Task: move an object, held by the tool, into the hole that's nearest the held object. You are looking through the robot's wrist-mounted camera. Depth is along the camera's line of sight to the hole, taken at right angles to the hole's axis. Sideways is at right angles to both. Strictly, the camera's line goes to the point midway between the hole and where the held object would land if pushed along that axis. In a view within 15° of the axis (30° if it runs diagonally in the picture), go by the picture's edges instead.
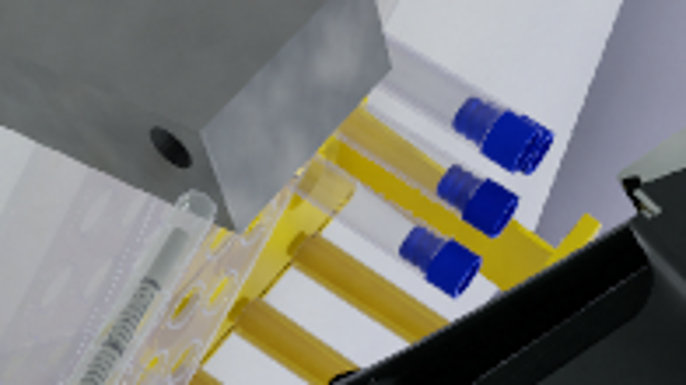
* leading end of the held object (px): (201, 200)
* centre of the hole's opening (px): (170, 148)
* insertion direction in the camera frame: [0.59, -0.66, 0.46]
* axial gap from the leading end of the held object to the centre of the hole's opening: 2.8 mm
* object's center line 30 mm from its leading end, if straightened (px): (68, 341)
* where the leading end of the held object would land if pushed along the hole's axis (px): (213, 188)
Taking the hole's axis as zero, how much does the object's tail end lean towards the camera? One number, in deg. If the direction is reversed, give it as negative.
19
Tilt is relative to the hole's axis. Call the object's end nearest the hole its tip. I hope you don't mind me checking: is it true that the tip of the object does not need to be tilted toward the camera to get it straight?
No
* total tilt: 21°
